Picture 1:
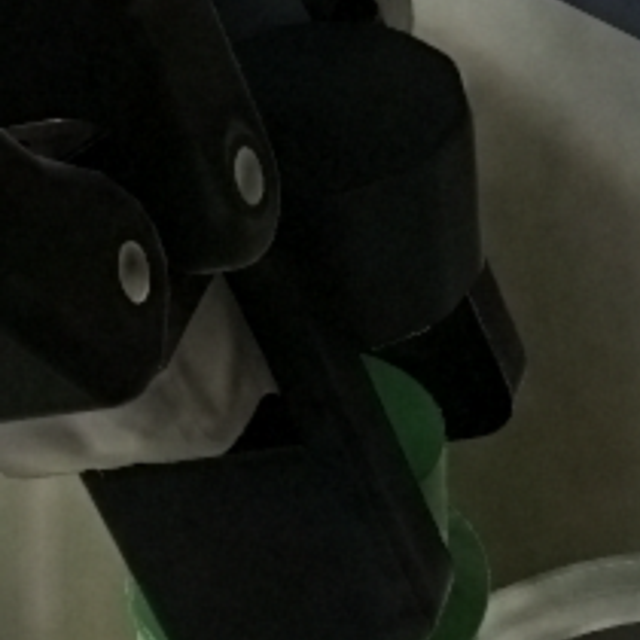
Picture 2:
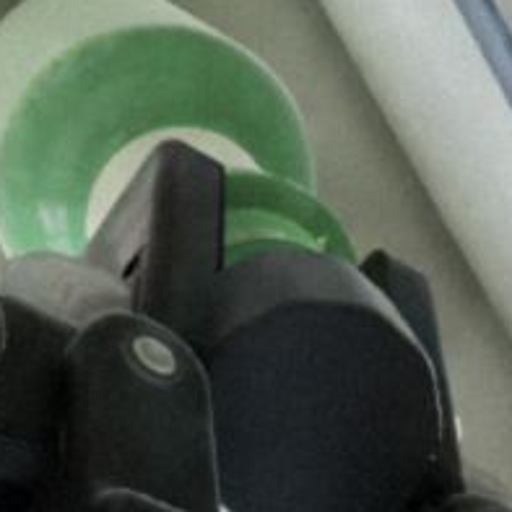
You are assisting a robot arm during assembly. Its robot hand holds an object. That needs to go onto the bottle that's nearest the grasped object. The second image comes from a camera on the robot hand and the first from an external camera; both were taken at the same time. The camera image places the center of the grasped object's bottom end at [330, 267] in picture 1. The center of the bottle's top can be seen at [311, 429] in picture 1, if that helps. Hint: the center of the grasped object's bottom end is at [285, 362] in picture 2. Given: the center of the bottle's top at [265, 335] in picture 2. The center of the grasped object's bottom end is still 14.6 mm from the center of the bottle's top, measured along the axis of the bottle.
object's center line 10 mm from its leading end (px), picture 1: [317, 157]
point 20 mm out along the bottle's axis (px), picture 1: [314, 219]
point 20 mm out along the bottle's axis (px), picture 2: [308, 394]
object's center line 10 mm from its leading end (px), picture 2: [303, 404]
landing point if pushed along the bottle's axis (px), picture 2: [256, 321]
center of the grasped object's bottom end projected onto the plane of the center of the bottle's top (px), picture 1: [327, 418]

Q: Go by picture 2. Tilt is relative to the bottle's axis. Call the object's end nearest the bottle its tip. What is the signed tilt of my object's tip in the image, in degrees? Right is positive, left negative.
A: 3°

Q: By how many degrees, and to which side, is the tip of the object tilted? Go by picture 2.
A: 3° to the right

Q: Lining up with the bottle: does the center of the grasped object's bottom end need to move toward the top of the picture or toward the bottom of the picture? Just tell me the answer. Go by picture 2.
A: down

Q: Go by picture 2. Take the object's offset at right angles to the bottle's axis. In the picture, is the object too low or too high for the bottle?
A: It's too high in the picture.

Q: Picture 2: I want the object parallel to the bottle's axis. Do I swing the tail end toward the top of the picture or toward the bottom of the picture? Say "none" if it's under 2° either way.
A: up

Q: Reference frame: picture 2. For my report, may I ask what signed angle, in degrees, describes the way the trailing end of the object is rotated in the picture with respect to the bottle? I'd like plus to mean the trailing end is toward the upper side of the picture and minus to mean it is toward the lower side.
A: -5°

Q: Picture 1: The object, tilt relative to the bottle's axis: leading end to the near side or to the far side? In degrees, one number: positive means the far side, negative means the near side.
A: -1
